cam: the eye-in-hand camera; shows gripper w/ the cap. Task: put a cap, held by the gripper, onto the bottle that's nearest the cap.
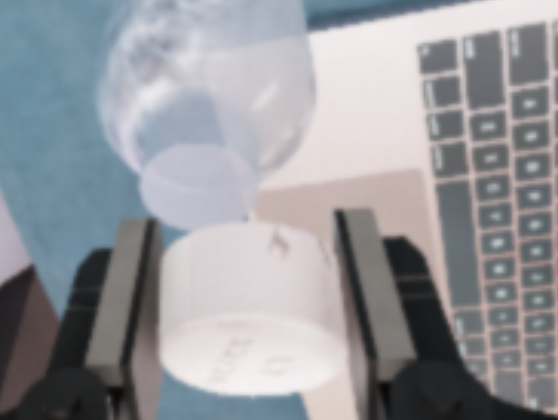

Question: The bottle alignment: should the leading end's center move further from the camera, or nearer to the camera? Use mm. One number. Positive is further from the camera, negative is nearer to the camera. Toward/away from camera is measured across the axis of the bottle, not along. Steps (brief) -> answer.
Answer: Leading end at x=248, y=268, bottle at x=198, y=189
Gap along the axis ≈ 26.8 mm
Pushed straight on, it lands at x=246, y=170
Its miss has a component of 20.8 px nearer to the camera
Scale that way ≈ 3.51 px/mm
Offset = 20.8 / 3.51 = 5.9 mm
Answer: 5.9
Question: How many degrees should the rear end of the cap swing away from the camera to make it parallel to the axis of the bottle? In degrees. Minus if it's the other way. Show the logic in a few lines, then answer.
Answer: Leading end at x=248, y=268
10 mm back along its center line: x=250, y=321
If it were straight, that would be at x=249, y=313
The difference has a component of 8.7 px further from the camera
At about 3.82 px/mm, that's 8.7 / 3.82 = 2.3 mm
Its rear end leans asin(2.3 / 10) = 13° that way, so its leading end points nearer to the camera
Answer: -13
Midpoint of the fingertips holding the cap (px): x=248, y=276
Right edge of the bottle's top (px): x=259, y=191
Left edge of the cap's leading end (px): x=160, y=266
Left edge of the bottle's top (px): x=138, y=187
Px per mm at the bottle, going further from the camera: 3.4
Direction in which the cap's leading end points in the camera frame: [0.04, -0.71, 0.70]
